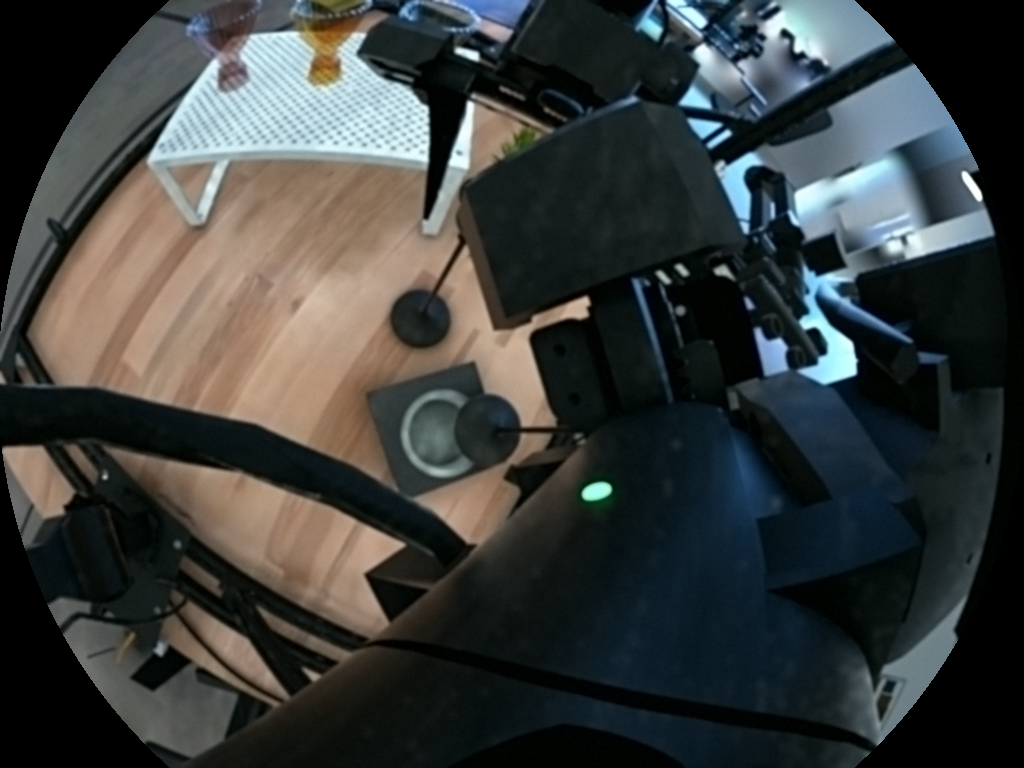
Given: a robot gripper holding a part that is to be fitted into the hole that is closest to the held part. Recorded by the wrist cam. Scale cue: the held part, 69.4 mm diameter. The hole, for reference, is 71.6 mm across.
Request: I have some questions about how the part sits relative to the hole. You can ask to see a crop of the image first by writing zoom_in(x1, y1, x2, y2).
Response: zoom_in(330, 290, 620, 580)
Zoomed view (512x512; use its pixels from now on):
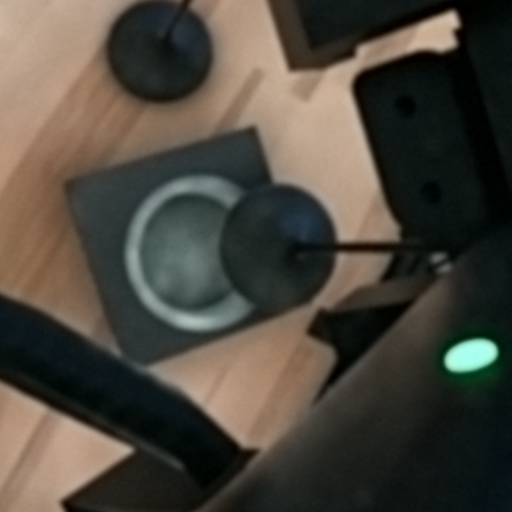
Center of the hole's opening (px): [203, 253]
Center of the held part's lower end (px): [278, 247]
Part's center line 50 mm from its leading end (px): [319, 247]
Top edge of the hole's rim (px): [206, 188]
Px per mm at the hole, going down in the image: 1.8
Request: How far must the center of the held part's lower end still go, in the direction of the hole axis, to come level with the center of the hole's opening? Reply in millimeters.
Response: Unclear when looking along the axis: about 10 to 46 mm. A look from the side would help.
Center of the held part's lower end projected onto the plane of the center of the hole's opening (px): [268, 246]
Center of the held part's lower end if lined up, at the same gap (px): [209, 253]
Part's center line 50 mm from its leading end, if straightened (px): [313, 248]
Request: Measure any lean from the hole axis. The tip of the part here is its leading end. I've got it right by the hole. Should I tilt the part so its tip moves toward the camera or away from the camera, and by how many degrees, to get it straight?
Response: Tip away from the camera, 3°
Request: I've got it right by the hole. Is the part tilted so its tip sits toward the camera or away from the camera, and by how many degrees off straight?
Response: Tip toward the camera, 3°
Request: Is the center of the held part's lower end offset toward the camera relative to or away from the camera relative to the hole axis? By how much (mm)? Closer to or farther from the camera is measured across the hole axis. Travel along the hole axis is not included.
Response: Away, 38 mm
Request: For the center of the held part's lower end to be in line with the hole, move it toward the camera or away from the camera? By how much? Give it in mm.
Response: Toward, 38 mm
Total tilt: 3°
